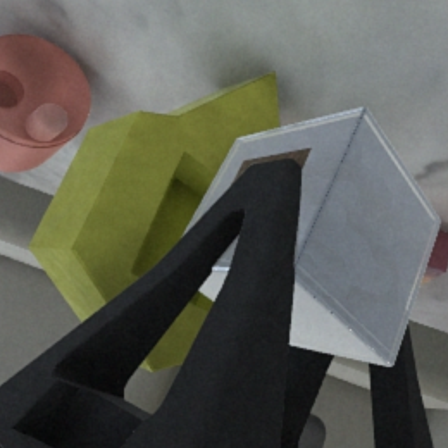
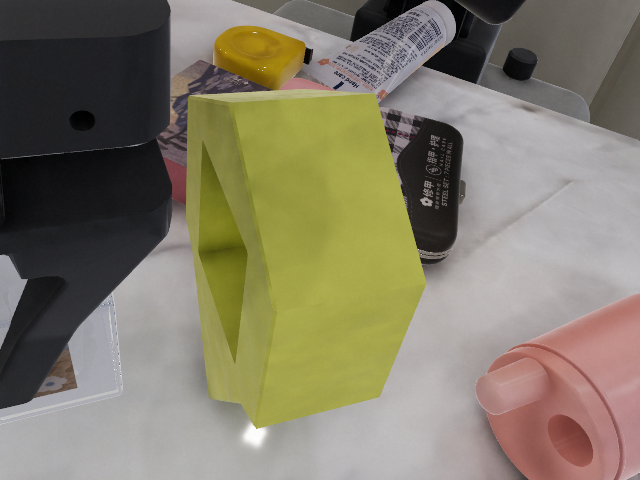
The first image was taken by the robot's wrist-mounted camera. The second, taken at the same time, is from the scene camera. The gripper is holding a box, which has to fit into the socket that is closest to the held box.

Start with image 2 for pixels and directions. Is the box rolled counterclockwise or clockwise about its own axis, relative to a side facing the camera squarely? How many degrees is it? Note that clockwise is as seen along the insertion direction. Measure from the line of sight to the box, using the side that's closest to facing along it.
35° counterclockwise

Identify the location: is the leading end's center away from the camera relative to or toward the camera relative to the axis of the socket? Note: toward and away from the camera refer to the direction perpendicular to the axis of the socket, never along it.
toward

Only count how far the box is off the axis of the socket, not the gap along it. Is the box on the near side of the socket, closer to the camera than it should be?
Yes

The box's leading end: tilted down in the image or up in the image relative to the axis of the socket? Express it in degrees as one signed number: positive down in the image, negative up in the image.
-1

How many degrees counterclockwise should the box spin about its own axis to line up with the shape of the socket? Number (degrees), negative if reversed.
7
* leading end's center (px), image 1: (251, 242)
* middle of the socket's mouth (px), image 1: (207, 240)
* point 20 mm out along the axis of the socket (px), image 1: (245, 241)
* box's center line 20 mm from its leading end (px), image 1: (303, 243)
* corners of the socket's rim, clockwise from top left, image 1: (184, 150), (268, 215), (228, 321), (129, 272)
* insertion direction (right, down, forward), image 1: [-0.69, -0.04, 0.72]
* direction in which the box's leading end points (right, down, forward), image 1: [-0.68, -0.03, 0.73]
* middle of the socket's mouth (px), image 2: (218, 252)
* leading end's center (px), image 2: (104, 279)
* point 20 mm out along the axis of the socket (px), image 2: (144, 264)
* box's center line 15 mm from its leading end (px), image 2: (39, 290)
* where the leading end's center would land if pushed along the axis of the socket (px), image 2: (225, 260)
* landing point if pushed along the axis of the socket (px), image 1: (190, 241)

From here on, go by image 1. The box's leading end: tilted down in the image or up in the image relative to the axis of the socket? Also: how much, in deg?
1° down
